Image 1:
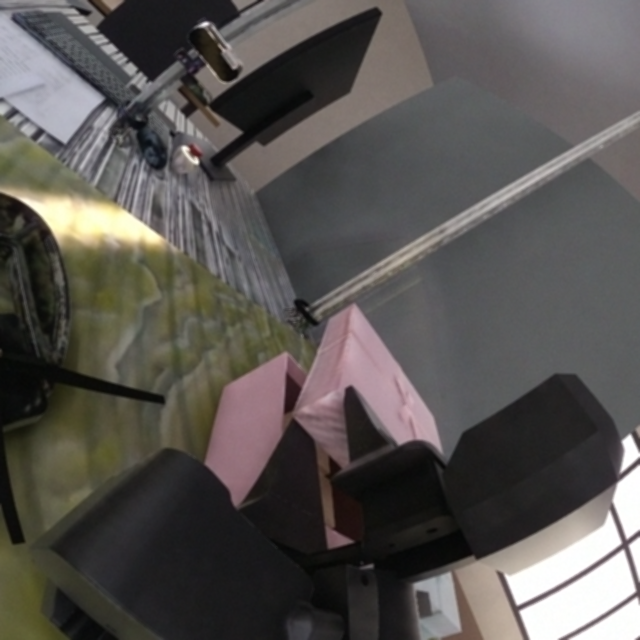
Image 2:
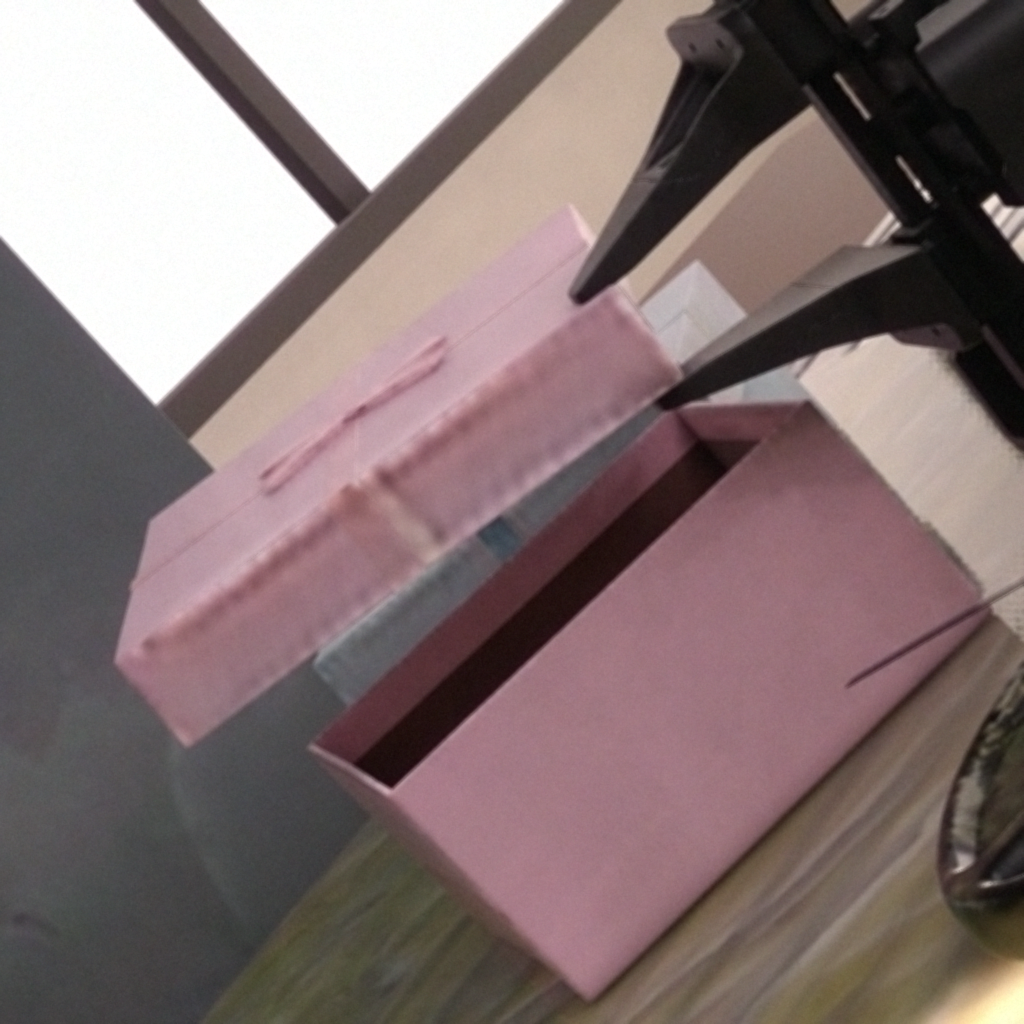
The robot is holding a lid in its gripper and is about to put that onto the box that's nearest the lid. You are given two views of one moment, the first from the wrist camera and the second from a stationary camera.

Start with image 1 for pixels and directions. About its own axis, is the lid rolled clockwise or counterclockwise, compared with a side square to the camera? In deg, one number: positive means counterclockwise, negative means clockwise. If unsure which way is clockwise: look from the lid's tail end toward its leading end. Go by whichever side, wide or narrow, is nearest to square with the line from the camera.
+33

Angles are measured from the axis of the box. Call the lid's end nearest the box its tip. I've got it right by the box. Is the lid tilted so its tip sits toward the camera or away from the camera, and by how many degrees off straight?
Tip away from the camera, 5°

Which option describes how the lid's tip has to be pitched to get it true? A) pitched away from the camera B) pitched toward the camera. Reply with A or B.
B

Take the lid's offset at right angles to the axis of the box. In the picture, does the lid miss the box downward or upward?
It misses upward in the picture.

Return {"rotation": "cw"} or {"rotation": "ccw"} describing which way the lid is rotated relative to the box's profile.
{"rotation": "cw"}

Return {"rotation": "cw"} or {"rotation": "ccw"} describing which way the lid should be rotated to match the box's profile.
{"rotation": "ccw"}

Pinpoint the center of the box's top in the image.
(337, 458)

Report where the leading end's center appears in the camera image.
(374, 425)

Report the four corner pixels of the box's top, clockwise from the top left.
(286, 349), (366, 438), (391, 561), (276, 499)

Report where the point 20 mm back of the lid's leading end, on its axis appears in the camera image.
(396, 414)

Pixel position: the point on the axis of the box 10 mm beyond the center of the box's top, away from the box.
(348, 454)

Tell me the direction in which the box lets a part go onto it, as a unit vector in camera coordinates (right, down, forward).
[-0.83, 0.51, 0.22]

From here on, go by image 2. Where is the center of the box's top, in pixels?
(541, 584)

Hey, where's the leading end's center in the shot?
(426, 497)

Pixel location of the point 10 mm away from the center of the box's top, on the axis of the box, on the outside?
(516, 556)

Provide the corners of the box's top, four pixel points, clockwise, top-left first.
(304, 748), (675, 400), (810, 397), (383, 800)

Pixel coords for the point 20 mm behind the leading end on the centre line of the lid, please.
(380, 439)

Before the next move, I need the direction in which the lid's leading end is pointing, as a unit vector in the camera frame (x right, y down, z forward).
[0.60, 0.77, 0.21]

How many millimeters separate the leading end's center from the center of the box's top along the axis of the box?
39.4 mm

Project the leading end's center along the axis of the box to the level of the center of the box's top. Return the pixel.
(525, 606)

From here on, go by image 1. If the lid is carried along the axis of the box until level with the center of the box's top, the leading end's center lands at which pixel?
(331, 446)
